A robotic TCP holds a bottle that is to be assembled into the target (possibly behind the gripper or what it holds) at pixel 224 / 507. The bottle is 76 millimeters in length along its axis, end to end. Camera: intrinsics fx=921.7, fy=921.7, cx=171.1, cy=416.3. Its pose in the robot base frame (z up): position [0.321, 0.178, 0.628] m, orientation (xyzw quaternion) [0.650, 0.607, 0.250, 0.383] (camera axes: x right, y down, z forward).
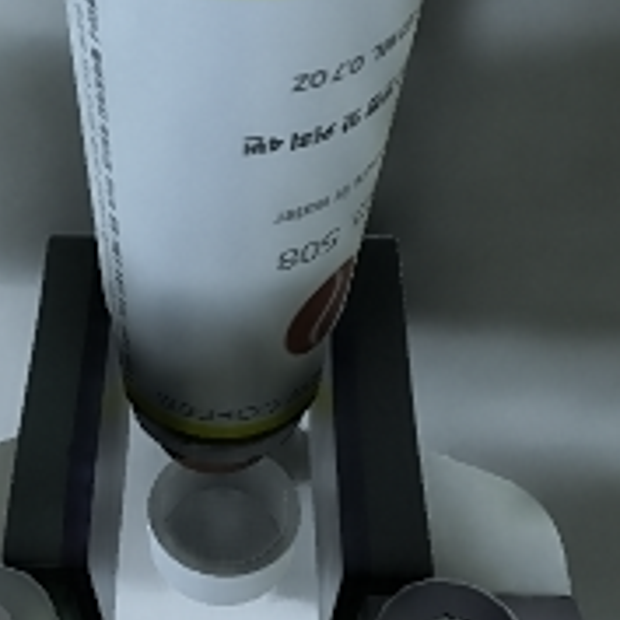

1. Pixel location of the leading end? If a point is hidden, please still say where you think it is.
(216, 416)

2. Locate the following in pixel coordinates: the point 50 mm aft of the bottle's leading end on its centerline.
(234, 111)

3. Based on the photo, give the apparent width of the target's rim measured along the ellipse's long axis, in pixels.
128 px

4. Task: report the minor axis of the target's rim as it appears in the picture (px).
110 px

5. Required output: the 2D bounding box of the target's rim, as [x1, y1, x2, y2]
[160, 454, 288, 564]

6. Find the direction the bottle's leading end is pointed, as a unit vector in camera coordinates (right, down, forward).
[0.01, 0.48, 0.88]

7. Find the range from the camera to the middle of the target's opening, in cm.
13.0 cm

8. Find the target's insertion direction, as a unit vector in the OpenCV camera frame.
[0.01, 0.59, 0.81]

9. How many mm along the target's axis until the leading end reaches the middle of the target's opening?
18 mm

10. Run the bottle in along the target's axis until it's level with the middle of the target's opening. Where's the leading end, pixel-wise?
(212, 492)

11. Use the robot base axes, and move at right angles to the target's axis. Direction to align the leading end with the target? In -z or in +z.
+z

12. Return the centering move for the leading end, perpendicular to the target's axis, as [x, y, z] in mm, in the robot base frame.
[0.3, 1.9, 2.2]

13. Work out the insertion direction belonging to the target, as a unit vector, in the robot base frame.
[0.99, -0.13, 0.00]

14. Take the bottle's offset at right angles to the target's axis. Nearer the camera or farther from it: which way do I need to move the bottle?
Nearer the camera.

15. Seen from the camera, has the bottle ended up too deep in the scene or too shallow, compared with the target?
Too deep

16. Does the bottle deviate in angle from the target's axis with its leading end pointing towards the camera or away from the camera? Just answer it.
away

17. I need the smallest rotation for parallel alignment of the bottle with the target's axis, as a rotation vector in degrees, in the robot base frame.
[-1, -7, 1]
